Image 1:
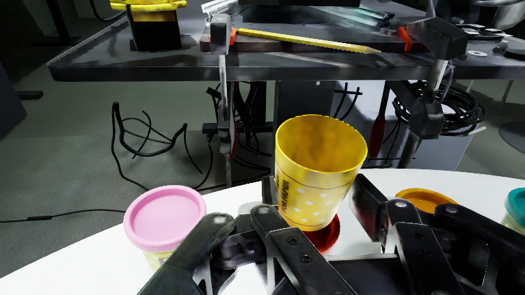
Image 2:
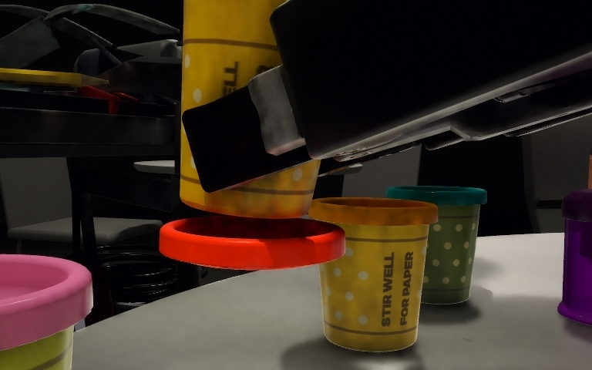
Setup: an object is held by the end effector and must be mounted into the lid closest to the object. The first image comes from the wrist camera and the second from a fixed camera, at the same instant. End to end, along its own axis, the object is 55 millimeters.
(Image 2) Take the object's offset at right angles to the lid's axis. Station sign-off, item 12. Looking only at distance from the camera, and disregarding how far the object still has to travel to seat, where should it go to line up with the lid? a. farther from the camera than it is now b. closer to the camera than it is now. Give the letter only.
b

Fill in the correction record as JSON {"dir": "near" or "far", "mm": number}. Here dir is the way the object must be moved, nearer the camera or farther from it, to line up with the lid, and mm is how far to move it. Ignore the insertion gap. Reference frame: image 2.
{"dir": "near", "mm": 6}
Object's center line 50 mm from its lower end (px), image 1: (319,147)
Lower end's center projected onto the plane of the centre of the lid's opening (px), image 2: (244,223)
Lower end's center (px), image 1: (304,206)
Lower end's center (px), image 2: (244,208)
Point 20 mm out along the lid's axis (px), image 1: (302,195)
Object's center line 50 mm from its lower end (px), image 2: (265,32)

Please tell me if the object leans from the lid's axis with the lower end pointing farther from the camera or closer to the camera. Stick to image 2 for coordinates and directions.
Farther
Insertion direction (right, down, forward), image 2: [-0.01, 1.00, 0.07]
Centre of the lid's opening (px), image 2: (253,226)
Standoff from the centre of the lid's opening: 5 mm

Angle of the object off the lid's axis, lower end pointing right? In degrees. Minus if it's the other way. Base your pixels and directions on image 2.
-6

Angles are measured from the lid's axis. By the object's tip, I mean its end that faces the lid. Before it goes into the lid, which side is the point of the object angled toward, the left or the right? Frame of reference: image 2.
It's angled toward the left.
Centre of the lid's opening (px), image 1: (299,218)
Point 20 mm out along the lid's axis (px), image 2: (254,154)
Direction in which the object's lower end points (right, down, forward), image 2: [-0.13, 0.99, 0.10]
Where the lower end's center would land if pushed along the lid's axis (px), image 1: (303,211)

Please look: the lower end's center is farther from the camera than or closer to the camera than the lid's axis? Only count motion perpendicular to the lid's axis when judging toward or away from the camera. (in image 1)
Farther
